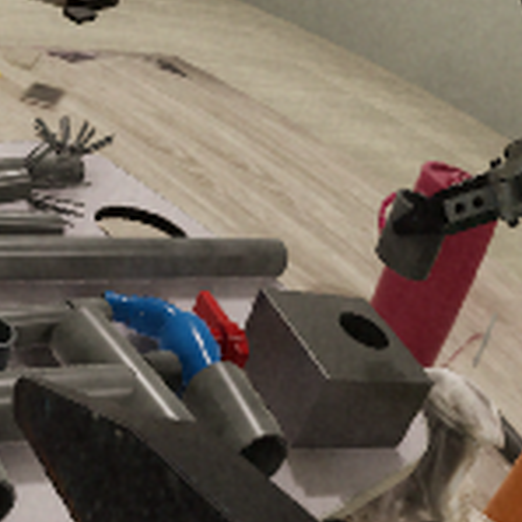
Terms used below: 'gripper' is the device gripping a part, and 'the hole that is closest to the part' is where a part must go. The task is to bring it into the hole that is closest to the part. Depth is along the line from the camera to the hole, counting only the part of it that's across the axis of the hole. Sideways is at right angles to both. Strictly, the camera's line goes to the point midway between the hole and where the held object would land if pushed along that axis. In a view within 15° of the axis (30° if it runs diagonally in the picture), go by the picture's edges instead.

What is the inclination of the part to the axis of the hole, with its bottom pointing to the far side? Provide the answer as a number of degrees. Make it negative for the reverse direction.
1

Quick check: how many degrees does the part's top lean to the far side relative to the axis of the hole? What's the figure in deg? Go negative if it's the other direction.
-1

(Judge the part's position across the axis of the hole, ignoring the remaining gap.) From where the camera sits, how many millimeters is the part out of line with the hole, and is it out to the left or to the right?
4.2 mm, to the right

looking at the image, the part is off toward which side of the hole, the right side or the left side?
the right side

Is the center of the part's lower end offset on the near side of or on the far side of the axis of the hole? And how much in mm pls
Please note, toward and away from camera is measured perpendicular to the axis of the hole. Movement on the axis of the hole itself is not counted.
Hard to tell from this view: somewhere between 23.0 mm to the near side and 3.0 mm to the near side. A closer look or another angle would help.
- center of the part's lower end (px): (401, 263)
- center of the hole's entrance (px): (363, 330)
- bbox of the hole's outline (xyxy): [338, 312, 389, 349]
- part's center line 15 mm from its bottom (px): (412, 237)
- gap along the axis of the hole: 45.3 mm
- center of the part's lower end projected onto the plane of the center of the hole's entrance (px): (368, 338)
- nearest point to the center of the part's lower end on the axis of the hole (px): (396, 255)
